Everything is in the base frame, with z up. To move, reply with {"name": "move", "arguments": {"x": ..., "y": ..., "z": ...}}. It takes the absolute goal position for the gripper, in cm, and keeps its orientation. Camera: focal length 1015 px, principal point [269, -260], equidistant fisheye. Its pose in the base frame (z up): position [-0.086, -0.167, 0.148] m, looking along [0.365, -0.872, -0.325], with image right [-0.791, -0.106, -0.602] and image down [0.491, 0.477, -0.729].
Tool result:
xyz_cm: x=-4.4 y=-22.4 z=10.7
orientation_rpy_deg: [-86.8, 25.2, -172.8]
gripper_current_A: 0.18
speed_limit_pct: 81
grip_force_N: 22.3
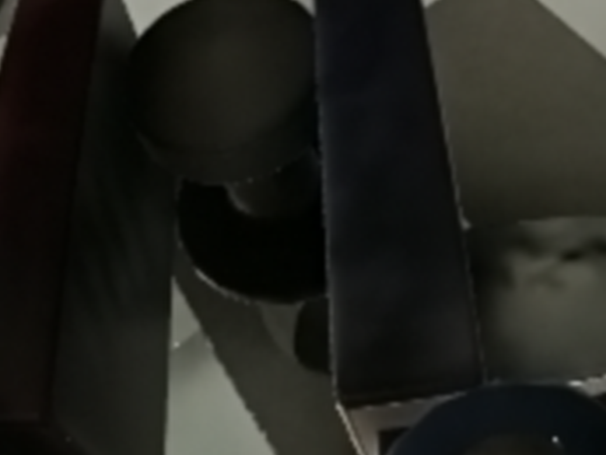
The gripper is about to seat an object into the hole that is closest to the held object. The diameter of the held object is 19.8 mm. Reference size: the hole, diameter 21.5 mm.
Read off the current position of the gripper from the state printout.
x=-4.4 y=-22.4 z=10.7
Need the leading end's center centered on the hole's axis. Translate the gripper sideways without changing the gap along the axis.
{"name": "move", "arguments": {"x": -4.8, "y": -22.2, "z": 10.5}}
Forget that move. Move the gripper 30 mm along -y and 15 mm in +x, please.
{"name": "move", "arguments": {"x": -2.9, "y": -25.4, "z": 10.7}}
